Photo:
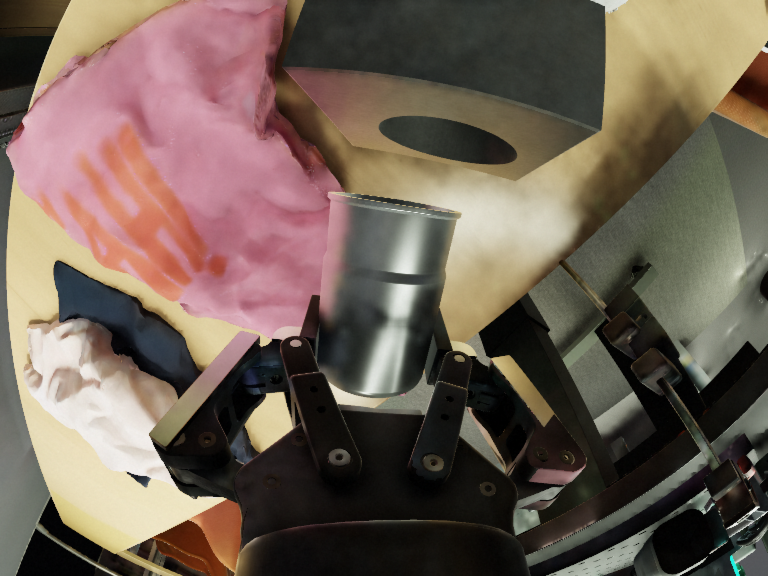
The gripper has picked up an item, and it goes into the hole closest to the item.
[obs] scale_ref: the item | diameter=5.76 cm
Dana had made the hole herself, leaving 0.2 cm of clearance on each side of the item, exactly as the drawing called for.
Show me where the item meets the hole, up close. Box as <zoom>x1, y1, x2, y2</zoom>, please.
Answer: <zoom>230, 30, 630, 430</zoom>
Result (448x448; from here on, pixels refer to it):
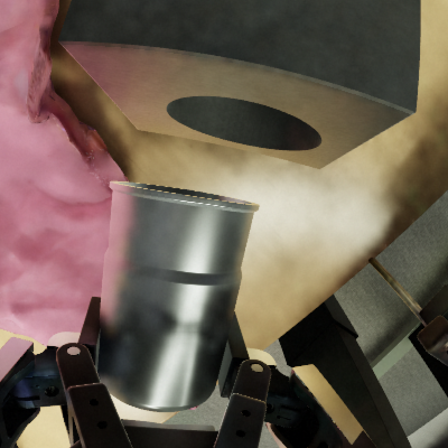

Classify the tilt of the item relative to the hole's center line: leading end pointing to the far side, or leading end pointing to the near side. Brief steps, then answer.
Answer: Leading end at [185, 191]
50 mm back along its center line: [165, 313]
If it were straight, that would be at [158, 316]
The difference has a component of 3.7 px to the far side
At about 0.61 px/mm, that's 3.7 / 0.61 = 6.1 mm
Its tail end leans asin(6.1 / 50) = 7° that way, so its leading end points to the near side
Final answer: near side

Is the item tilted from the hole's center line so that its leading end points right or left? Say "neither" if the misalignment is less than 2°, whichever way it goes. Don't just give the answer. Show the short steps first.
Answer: Leading end at [185, 191]
50 mm back along its center line: [165, 313]
If it were straight, that would be at [158, 316]
The difference has a component of 6.4 px right
At about 2.47 px/mm, that's 6.4 / 2.47 = 2.6 mm
Its tail end leans asin(2.6 / 50) = 3° that way, so its leading end points left
Final answer: left
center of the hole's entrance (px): [243, 126]
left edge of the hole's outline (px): [166, 110]
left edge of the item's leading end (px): [112, 181]
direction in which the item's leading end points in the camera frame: [0.15, -0.95, -0.29]
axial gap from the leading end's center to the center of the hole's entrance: 30.7 mm
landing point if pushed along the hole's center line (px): [201, 116]
